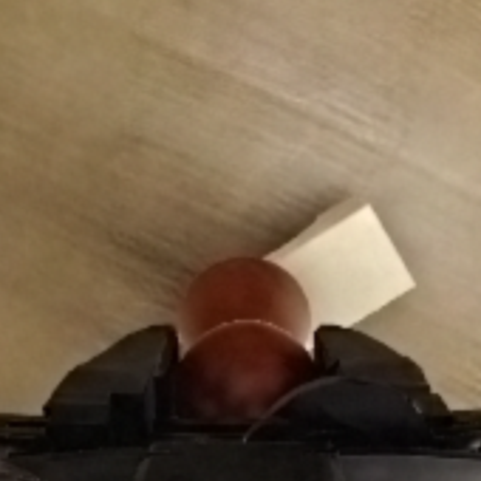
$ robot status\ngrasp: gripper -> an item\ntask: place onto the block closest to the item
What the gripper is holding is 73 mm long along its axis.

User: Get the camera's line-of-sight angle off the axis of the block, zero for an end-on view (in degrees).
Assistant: 15.3°
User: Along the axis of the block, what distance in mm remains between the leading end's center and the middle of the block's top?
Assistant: Unclear from this far: about 0 to 22 mm. A closer look would help.
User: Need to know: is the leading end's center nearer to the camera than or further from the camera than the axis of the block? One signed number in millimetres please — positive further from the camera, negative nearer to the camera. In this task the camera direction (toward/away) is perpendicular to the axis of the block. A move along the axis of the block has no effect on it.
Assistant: +2.6
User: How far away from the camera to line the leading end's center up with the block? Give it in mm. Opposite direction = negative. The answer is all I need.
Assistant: -2.6
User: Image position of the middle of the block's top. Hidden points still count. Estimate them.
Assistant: (305, 299)
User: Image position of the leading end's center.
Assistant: (244, 320)
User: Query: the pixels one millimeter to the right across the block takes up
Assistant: 3.4
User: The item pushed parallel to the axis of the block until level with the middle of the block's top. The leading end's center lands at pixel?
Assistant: (244, 317)
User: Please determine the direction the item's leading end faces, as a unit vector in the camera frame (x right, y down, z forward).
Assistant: [0.10, -0.16, 0.98]
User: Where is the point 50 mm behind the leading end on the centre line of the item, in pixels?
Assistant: (246, 382)
